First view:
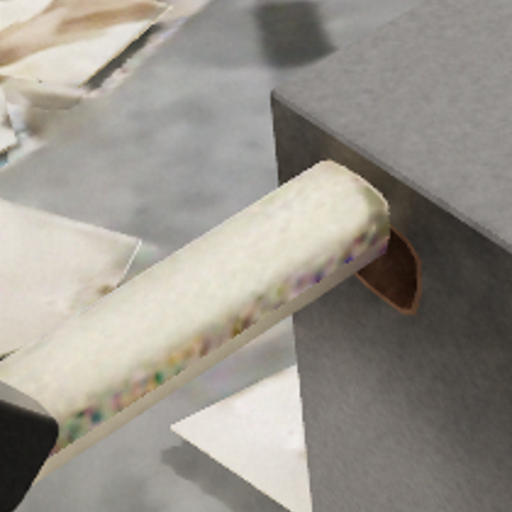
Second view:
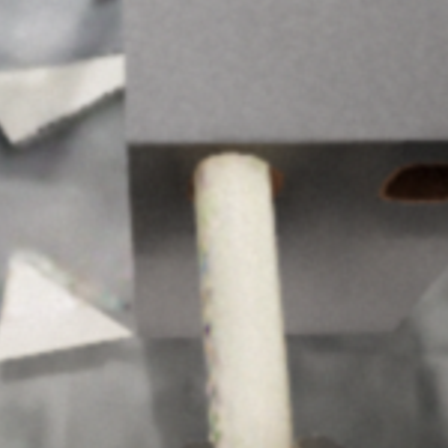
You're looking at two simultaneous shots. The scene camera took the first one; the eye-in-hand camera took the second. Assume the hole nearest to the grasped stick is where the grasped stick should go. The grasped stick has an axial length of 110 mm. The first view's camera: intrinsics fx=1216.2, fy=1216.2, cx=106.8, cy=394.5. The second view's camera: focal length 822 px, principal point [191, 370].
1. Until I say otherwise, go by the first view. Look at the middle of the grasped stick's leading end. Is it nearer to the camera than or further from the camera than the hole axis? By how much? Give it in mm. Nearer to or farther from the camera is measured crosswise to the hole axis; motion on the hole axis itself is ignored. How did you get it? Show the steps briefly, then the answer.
The first view: leading end at [362, 200], hole at [373, 252]
The second view: leading end at [230, 165], hole at [234, 186]
Let g be the gap along the axis, d the offset away from the first view's camera, and s the offset downward in the first view
s ≈ -5.4 mm
In the first view it looks -2.0 mm out along the axis: 0.88 g + 0.47 d + 0.01 s = -2.0
In the second view it looks -0.5 mm across the axis (right is positive): -0.74 d + 0.68 s = -0.5
Solving: g = 0.1 mm, d = -4.3 mm
=> Nearer, 4.3 mm
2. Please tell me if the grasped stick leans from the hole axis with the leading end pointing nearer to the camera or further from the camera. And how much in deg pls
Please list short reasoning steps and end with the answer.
Leading end at [362, 200]
30 mm back along its center line: [140, 343]
If it were straight, that would be at [138, 340]
The difference has a component of 0.2 px nearer to the camera
At about 2.84 px/mm, that's 0.2 / 2.84 = 0.1 mm
Its back end leans asin(0.1 / 30) = 0° that way
=> 0°
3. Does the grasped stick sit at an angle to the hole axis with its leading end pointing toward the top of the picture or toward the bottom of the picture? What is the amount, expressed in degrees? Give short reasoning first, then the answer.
Leading end at [362, 200]
30 mm back along its center line: [140, 343]
If it were straight, that would be at [138, 340]
The difference has a component of 3.8 px toward the bottom of the picture
At about 9.75 px/mm, that's 3.8 / 9.75 = 0.4 mm
Its back end leans asin(0.4 / 30) = 1° that way, so its leading end points toward the top of the picture
=> Up, 1°
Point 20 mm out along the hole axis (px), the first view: [231, 342]
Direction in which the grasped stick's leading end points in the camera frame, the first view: [0.81, -0.53, 0.25]
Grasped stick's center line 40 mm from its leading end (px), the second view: [249, 419]
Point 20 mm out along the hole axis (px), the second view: [242, 302]
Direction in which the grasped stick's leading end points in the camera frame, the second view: [-0.05, -0.96, 0.27]
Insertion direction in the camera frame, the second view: [-0.04, -0.96, 0.28]
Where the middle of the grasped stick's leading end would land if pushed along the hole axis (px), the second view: [230, 165]
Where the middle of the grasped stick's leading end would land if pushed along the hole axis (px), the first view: [363, 200]
